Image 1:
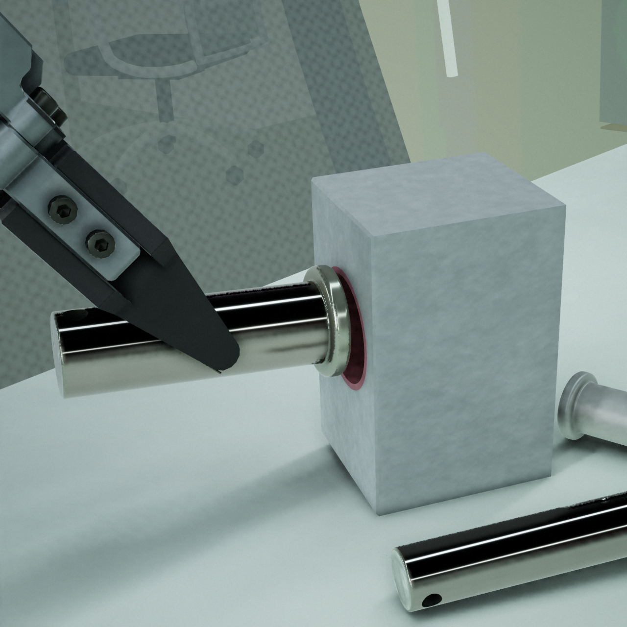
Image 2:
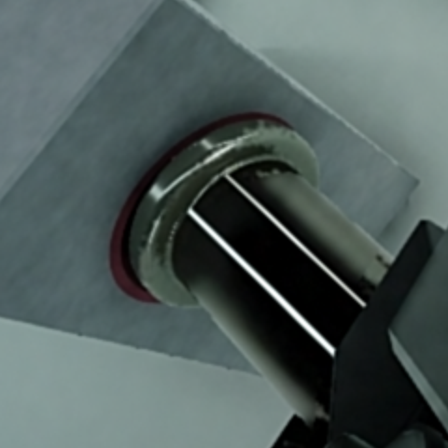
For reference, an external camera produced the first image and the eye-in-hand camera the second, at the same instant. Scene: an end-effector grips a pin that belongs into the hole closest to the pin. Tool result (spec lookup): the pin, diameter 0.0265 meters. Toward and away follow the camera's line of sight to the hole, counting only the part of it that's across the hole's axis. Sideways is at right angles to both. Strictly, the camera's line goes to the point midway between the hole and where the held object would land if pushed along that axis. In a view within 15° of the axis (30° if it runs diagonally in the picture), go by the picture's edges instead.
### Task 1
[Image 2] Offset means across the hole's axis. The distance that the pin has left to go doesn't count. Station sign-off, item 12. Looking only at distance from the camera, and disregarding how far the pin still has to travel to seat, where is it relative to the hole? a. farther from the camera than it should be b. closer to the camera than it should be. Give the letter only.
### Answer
b

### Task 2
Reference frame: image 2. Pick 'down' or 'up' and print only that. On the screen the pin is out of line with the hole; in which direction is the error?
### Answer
up

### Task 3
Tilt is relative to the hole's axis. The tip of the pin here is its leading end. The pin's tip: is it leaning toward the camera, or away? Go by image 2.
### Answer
away

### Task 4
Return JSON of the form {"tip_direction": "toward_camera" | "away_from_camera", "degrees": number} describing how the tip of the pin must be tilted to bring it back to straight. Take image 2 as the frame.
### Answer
{"tip_direction": "toward_camera", "degrees": 3}

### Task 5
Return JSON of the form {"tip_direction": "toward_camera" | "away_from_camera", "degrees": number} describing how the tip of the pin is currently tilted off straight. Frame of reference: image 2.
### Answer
{"tip_direction": "away_from_camera", "degrees": 3}
